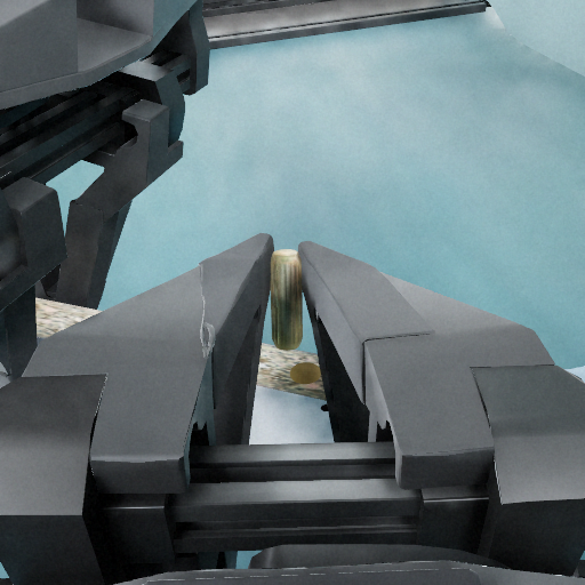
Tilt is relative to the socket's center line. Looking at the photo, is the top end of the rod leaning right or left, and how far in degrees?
Right, 3°
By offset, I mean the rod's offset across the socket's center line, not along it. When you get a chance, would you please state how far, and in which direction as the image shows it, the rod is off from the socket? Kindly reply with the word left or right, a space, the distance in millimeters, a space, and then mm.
left 4 mm
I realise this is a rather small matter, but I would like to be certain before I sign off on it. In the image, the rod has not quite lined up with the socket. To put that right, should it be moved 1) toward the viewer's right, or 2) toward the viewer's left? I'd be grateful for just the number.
1
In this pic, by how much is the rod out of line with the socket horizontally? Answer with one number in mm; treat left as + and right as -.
+4 mm
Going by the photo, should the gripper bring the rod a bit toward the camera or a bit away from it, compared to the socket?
A bit toward the camera, 3 mm.
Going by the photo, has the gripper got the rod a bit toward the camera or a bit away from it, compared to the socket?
A bit away from the camera, 3 mm.
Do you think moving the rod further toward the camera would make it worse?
No
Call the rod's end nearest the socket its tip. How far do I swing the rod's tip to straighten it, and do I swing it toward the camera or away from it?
17°, away from the camera
